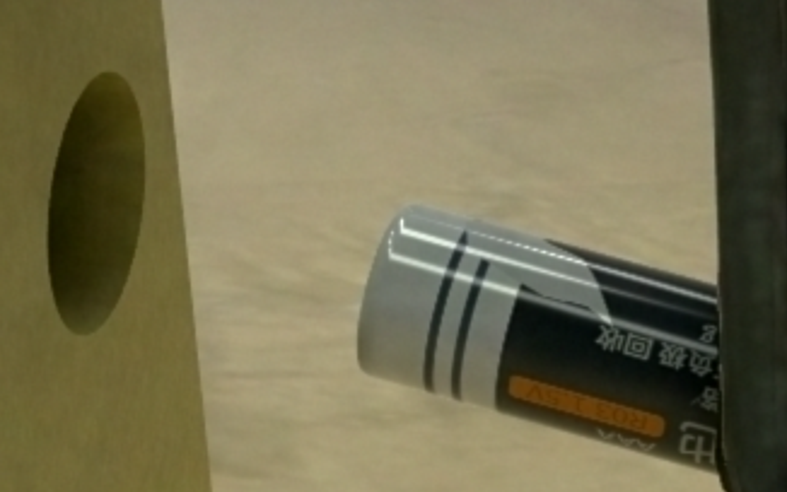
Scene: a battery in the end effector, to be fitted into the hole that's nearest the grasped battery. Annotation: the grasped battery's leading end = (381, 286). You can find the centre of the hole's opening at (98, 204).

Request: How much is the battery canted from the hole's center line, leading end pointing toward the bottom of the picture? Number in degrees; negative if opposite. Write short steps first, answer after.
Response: Leading end at (381, 286)
10 mm back along its center line: (545, 332)
If it were straight, that would be at (549, 308)
The difference has a component of 24.0 px toward the bottom of the picture
At about 17.47 px/mm, that's 24.0 / 17.47 = 1.4 mm
Its rear end leans asin(1.4 / 10) = 8° that way, so its leading end points toward the top of the picture
Answer: -8

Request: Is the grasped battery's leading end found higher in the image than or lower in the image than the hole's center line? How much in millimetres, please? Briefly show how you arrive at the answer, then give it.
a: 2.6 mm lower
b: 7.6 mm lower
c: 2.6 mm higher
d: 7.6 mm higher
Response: Leading end at (381, 286), hole at (98, 204)
Gap along the axis ≈ 17.4 mm
Pushed straight in, it lands at (99, 249)
Its miss has a component of 44.6 px toward the bottom of the picture
Scale that way ≈ 17.02 px/mm
Offset = 44.6 / 17.02 = 2.6 mm
Answer: a

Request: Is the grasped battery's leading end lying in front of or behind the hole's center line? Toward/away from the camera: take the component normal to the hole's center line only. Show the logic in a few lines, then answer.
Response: Leading end at (381, 286), hole at (98, 204)
Gap along the axis ≈ 17.4 mm
Pushed straight in, it lands at (99, 249)
Its miss has a component of 7.2 px away from the viewer
Scale that way ≈ 6.0 px/mm
Offset = 7.2 / 6.0 = 1.2 mm
Answer: behind
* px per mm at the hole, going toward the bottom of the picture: 17.1
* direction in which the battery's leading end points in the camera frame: [-0.95, -0.27, 0.16]
